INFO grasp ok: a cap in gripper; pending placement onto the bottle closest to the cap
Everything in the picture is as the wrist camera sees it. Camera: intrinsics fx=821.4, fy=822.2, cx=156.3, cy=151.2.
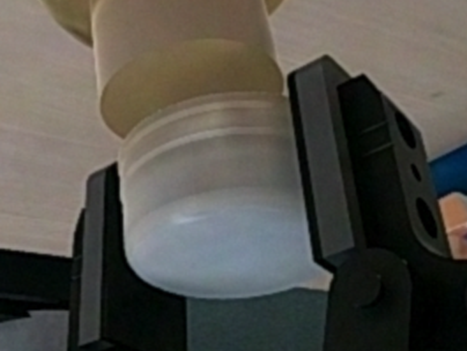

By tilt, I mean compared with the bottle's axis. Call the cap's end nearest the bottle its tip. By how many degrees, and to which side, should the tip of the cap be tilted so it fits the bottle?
4° to the left
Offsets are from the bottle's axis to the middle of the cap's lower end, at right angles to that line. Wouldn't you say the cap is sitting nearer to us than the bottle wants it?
No
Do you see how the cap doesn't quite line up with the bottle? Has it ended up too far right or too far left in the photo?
It's ended up too far right.
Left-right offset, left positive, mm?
-4.8 mm
